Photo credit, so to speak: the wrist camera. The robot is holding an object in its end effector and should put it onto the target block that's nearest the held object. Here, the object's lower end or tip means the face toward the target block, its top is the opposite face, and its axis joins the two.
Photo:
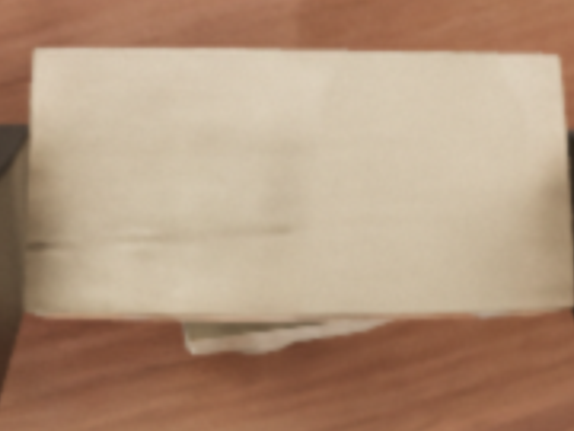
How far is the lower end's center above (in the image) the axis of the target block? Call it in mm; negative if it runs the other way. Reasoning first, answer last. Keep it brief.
Lower end at (294, 200), target block at (293, 208)
Gap along the axis ≈ 1.5 mm
Pushed straight on, it lands at (292, 203)
Its miss has a component of 5.8 px toward the top of the picture
Scale that way ≈ 8.02 px/mm
Offset = 5.8 / 8.02 = 0.7 mm
=> 0.7

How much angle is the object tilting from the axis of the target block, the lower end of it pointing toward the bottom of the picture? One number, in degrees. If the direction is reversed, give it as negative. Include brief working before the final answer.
Lower end at (294, 200)
10 mm back along its center line: (303, 186)
If it were straight, that would be at (304, 183)
The difference has a component of 3.7 px toward the bottom of the picture
At about 8.8 px/mm, that's 3.7 / 8.8 = 0.4 mm
Its top leans asin(0.4 / 10) = 2° that way, so its lower end points toward the top of the picture
=> -2

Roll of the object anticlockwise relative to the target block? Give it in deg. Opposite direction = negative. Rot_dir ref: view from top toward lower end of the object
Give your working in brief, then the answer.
Across its lower end, its midline runs from (45, 197) to (530, 199)
Matched to the target block, that would run from (46, 233) to (526, 165)
So it's rolled about 8° clockwise
=> -8

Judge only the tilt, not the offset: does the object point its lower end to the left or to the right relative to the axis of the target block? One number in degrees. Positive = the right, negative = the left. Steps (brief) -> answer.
Lower end at (294, 200)
10 mm back along its center line: (303, 186)
If it were straight, that would be at (304, 183)
The difference has a component of 0.3 px to the left
At about 8.9 px/mm, that's 0.3 / 8.9 = 0.0 mm
Its top leans asin(0.0 / 10) = 0° that way
=> 0
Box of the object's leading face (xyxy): [41, 82, 535, 317]
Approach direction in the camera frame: [0.03, 0.30, 0.95]
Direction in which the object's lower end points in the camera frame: [0.03, 0.26, 0.96]
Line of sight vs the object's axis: 11°
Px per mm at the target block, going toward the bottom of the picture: 8.0
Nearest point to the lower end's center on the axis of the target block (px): (294, 206)
